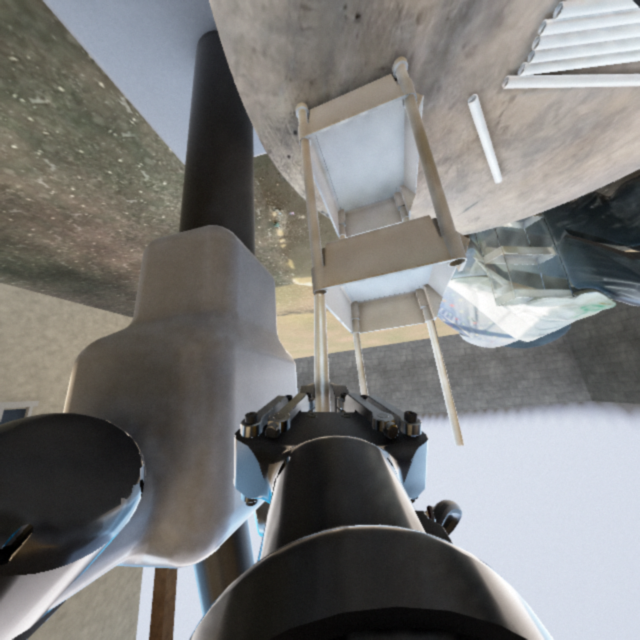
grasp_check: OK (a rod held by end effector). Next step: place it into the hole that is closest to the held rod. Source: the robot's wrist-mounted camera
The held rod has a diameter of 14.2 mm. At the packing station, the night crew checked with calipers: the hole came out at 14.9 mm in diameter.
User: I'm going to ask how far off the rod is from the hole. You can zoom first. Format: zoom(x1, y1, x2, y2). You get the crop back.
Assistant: zoom(260, 260, 360, 360)
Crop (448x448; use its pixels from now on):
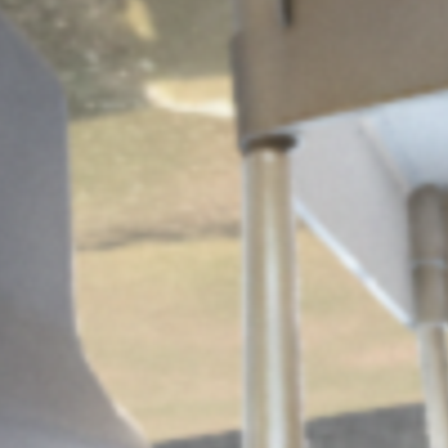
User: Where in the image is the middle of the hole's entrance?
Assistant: (270, 144)
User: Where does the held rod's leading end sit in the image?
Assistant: (267, 164)
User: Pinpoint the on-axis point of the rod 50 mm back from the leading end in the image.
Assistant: (270, 312)
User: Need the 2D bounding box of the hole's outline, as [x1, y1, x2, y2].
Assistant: [243, 133, 297, 155]
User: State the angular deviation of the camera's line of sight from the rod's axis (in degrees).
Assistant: 47.4 degrees
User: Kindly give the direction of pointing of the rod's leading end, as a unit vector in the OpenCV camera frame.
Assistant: [-0.02, -0.80, 0.60]
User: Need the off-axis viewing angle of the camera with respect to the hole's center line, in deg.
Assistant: 66.6 degrees
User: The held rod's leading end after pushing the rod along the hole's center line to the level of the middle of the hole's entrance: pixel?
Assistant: (265, 152)
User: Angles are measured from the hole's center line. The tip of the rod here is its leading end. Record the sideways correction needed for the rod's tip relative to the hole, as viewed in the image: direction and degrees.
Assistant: Left, 3.0°
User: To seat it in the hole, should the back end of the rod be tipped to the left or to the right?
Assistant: right
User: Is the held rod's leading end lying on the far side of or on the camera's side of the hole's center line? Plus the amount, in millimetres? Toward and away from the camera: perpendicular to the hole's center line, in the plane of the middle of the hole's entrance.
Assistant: Hard to tell from this view: probably between 3.0 mm to the far side and 16.0 mm to the far side. A closer look or another angle would help.
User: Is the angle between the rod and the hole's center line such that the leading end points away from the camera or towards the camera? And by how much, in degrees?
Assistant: Away, 20.2 degrees
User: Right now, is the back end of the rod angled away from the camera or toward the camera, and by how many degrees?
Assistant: Toward the camera, 20.2 degrees
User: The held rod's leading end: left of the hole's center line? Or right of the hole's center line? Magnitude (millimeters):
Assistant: Left, 1.6 mm
